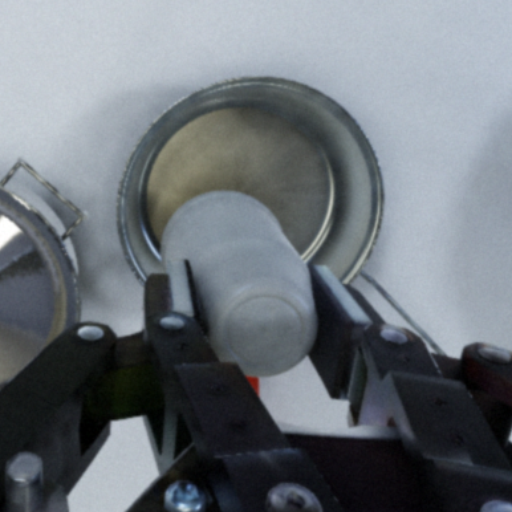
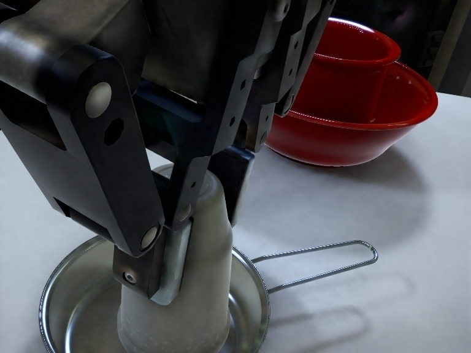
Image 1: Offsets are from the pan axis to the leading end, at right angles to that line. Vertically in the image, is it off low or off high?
Low
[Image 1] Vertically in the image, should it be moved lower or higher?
Higher
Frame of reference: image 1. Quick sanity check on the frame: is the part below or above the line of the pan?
Below
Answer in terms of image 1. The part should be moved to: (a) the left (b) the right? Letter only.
b
